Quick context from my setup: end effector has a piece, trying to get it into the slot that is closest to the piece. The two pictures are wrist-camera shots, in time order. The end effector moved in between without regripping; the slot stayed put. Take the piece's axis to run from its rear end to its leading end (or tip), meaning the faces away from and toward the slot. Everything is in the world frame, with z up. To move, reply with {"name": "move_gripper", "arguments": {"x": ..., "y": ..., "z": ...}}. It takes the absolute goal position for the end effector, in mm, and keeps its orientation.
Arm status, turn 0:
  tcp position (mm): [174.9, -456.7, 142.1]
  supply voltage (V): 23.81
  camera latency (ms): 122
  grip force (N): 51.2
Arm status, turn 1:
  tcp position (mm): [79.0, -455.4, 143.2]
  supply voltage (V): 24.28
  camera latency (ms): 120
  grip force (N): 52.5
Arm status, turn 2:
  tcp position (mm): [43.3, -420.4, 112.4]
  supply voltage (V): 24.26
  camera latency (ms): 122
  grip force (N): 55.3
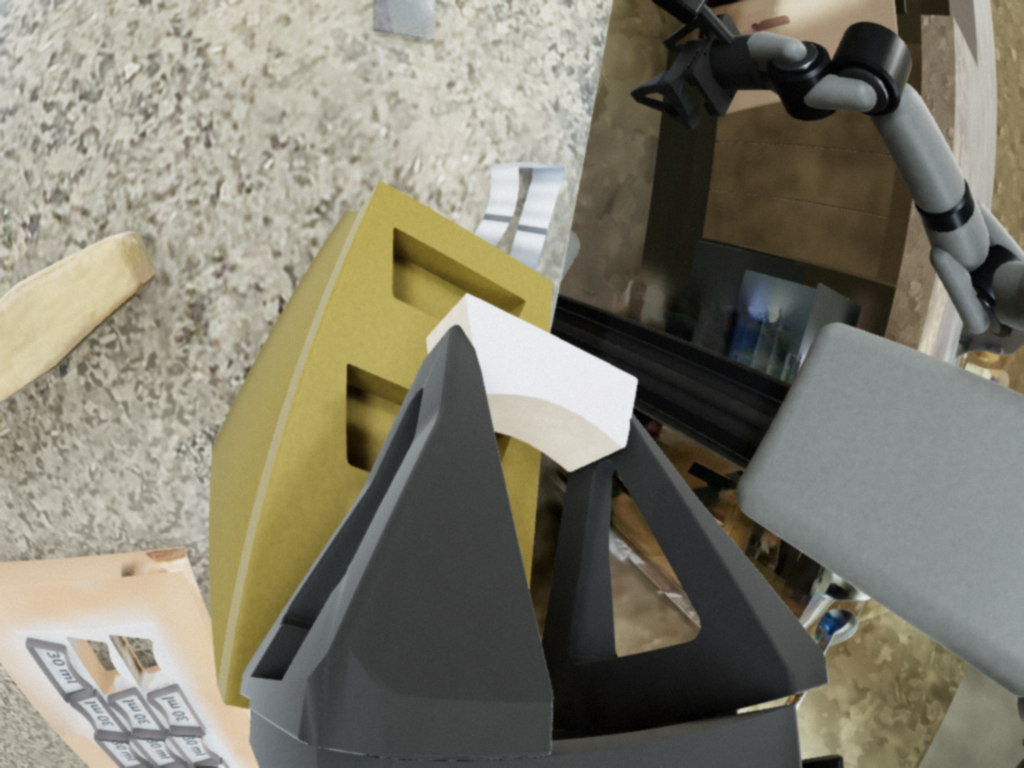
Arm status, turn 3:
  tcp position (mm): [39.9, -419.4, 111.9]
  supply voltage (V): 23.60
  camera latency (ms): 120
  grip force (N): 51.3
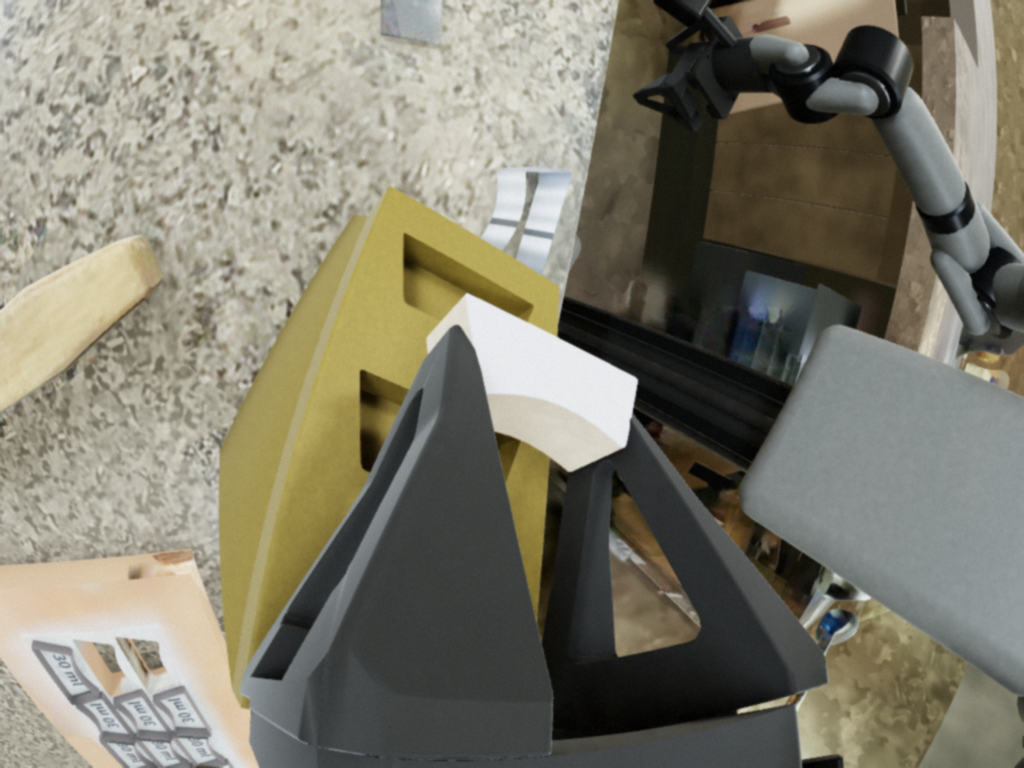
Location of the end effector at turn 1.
[79.0, -455.4, 143.2]

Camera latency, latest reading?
120 ms
